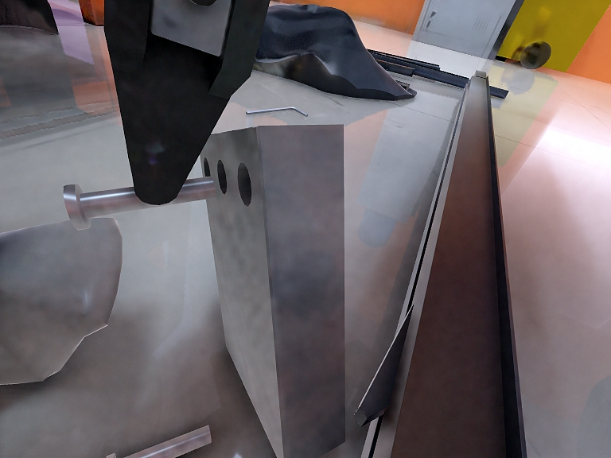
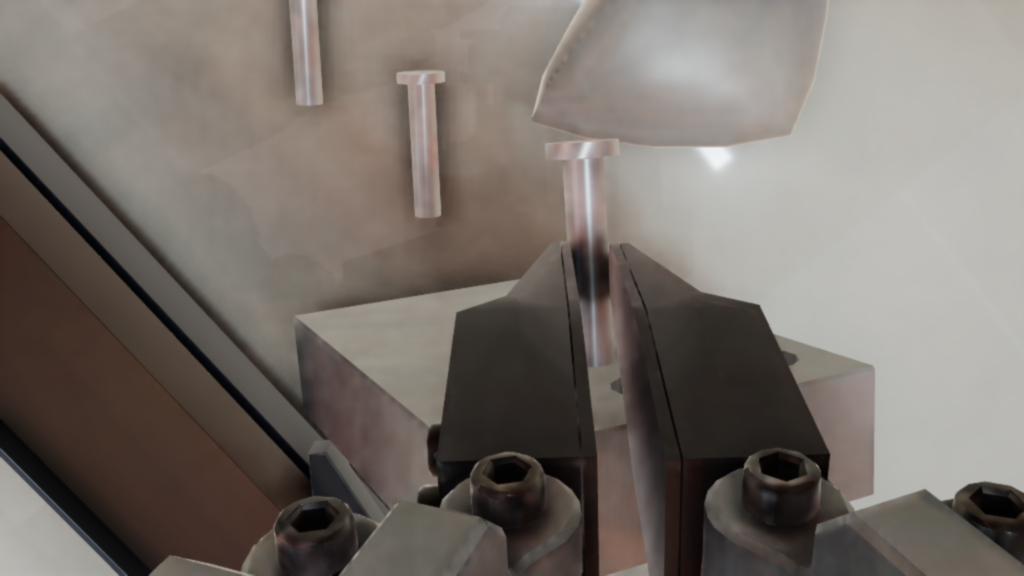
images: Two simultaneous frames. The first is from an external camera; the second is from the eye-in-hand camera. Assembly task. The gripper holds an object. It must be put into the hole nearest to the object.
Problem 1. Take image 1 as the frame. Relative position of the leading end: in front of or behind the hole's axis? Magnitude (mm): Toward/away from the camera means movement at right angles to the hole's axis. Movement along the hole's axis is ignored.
6.8 mm in front
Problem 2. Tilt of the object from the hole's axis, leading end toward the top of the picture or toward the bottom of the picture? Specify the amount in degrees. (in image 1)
2° up
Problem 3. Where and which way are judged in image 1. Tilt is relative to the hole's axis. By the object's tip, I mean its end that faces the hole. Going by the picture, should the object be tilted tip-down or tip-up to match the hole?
tip-down
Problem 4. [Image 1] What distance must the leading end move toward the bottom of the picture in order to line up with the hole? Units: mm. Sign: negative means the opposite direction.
-2.4
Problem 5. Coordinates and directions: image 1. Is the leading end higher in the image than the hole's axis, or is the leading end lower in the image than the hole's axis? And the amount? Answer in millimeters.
2.4 mm lower
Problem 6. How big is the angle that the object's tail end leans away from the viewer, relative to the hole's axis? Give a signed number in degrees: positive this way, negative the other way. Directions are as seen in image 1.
1
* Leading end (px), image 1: (212, 186)
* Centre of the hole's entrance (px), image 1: (221, 177)
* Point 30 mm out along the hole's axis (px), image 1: (95, 188)
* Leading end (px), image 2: (594, 362)
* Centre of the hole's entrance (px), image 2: (645, 384)
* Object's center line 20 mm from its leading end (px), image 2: (586, 216)
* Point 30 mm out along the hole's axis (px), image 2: (637, 169)
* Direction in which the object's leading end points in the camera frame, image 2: [0.07, 0.98, 0.17]
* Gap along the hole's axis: 4.2 mm
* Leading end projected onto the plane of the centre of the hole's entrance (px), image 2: (596, 391)
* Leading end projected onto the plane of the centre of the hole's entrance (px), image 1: (229, 185)
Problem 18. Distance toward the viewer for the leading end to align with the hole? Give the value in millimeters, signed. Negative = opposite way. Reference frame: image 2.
-2.2
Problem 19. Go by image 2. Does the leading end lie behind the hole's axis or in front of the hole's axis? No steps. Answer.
In front
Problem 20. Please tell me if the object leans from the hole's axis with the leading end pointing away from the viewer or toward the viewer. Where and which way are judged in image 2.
Toward
